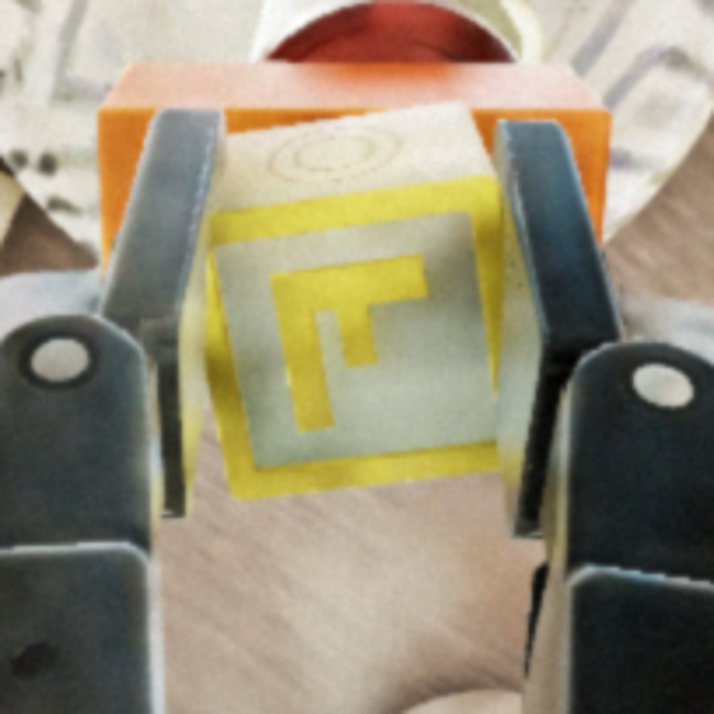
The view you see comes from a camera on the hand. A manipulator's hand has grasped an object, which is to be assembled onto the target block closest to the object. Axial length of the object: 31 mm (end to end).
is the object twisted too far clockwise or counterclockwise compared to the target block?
counterclockwise

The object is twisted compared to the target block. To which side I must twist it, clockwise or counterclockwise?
Clockwise

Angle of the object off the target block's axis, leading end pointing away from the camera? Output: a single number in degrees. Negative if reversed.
-0.4

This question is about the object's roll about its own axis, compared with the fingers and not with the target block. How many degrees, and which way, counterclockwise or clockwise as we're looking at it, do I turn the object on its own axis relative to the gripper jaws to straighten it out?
10.8 degrees clockwise

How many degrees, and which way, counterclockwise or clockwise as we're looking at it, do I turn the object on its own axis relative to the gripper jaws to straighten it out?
10.8 degrees clockwise

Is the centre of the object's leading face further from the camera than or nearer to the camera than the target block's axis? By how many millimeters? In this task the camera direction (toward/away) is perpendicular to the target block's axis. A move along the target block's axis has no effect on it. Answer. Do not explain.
0.1 mm nearer

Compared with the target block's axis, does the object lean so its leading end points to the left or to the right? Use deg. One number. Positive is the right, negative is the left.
0.8

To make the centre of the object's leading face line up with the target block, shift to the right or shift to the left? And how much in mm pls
0.3 mm left

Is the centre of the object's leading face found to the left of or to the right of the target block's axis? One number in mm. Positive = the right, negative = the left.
0.3
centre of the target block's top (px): (349, 229)
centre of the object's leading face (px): (353, 239)
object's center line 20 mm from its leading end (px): (355, 304)
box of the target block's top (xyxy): [93, 107, 616, 345]
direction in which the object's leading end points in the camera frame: [0.06, -0.34, 0.94]
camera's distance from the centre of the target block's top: 15.8 cm
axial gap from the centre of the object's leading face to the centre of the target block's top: 4.4 mm
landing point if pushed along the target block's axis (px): (352, 228)
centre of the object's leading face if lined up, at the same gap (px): (350, 240)
